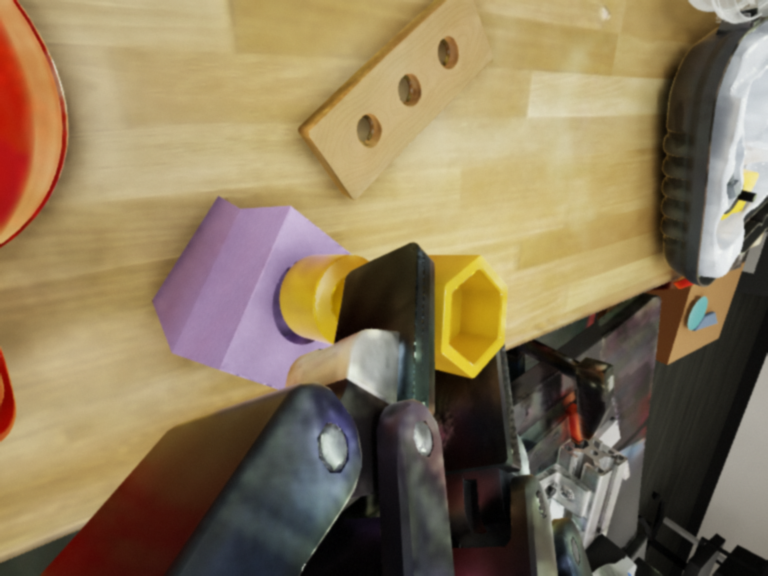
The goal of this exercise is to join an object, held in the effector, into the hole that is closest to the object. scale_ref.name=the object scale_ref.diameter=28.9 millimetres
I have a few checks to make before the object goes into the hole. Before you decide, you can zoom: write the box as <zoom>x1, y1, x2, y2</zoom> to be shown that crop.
<zoom>230, 130, 650, 550</zoom>
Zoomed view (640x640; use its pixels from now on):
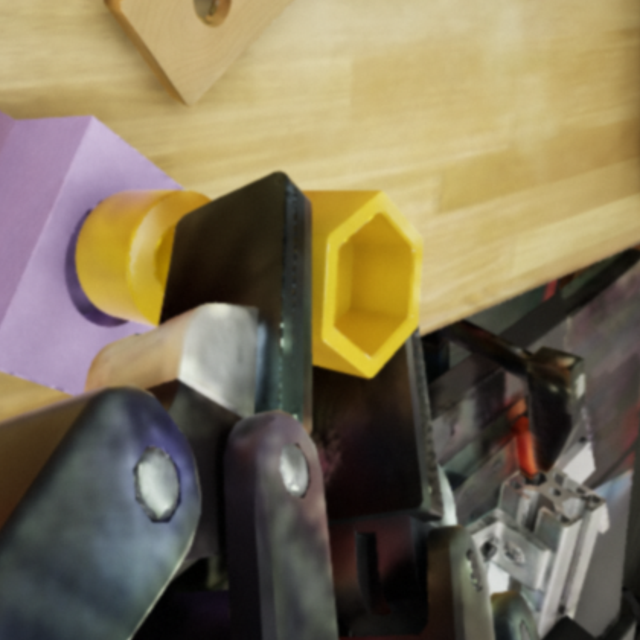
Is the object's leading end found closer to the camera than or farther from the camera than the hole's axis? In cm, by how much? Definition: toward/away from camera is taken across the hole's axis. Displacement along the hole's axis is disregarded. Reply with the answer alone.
Closer, 0.21 cm
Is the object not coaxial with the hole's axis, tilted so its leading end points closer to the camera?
No
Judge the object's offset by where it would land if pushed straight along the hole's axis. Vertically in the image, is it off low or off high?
High
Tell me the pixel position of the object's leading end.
(131, 254)
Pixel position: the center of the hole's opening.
(118, 261)
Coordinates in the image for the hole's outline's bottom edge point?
(108, 327)
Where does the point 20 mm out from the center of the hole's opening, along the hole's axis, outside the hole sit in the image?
(180, 271)
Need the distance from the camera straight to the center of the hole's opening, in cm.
15.4 cm
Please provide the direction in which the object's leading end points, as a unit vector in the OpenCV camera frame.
[-0.68, -0.06, 0.73]
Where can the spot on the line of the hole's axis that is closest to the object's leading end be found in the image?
(136, 264)
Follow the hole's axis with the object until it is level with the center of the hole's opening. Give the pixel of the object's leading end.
(112, 251)
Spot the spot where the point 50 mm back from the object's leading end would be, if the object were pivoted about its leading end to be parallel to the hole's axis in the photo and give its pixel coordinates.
(324, 279)
